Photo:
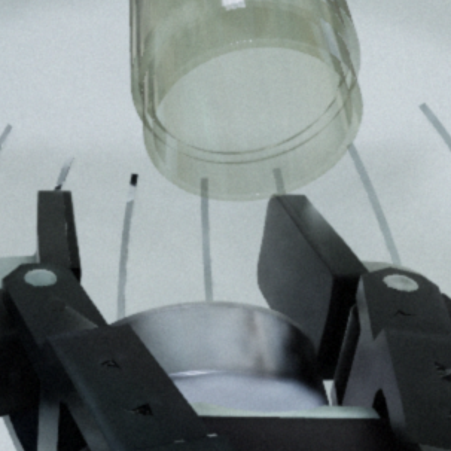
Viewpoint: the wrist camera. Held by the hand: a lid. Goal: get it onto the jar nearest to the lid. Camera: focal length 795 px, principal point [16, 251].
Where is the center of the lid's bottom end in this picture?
[188, 369]
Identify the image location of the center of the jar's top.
[250, 129]
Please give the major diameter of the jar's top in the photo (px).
223
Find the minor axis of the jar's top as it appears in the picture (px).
159
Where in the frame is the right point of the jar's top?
[364, 114]
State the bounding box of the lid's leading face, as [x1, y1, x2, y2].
[67, 299, 315, 424]
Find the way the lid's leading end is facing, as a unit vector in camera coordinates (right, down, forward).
[0.00, -0.78, 0.62]
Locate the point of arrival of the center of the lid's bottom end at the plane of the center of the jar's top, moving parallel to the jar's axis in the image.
[180, 233]
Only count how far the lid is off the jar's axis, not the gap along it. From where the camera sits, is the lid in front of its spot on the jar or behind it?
behind
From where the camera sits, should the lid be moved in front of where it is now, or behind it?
in front
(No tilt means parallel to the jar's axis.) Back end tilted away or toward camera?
away
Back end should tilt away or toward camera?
toward
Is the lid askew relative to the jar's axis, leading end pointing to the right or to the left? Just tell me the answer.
Left
